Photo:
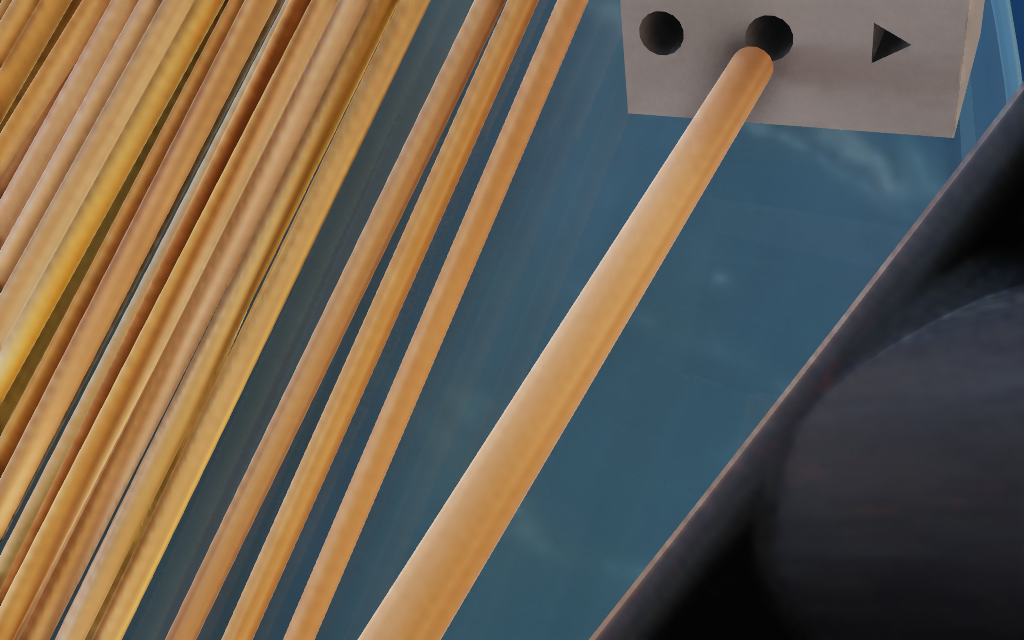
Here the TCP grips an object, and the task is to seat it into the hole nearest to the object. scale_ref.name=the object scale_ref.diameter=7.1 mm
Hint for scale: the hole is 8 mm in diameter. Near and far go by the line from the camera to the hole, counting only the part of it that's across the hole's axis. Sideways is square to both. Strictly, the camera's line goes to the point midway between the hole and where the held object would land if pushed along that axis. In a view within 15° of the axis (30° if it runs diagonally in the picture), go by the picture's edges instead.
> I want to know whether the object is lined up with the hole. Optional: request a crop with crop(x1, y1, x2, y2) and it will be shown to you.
crop(660, 0, 860, 200)
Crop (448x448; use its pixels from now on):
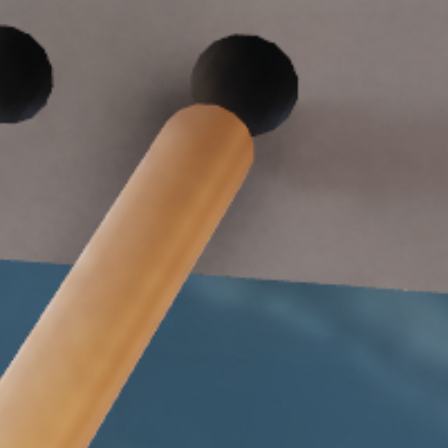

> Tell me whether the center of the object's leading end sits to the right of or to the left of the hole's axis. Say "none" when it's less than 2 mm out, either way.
none

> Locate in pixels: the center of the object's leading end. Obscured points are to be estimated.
(208, 146)

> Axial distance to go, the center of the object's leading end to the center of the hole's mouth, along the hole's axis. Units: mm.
2.7 mm

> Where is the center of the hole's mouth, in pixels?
(244, 86)

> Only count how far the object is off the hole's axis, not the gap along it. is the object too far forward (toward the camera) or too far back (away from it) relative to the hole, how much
too far back, 4.2 mm

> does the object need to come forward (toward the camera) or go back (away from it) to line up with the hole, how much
forward, 4.2 mm

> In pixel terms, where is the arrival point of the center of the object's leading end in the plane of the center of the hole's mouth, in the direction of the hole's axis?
(217, 131)

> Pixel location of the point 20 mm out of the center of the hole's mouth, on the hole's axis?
(175, 202)

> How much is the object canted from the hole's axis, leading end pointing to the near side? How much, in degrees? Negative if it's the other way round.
0.6

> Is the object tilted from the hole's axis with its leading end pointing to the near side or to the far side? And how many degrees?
0.6 degrees to the near side

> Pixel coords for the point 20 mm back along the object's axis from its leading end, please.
(133, 267)

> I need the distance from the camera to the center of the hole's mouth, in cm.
19.7 cm

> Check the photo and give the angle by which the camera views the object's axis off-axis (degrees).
28.2

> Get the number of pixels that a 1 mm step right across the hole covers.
13.5

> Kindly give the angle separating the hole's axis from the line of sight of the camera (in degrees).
26.2
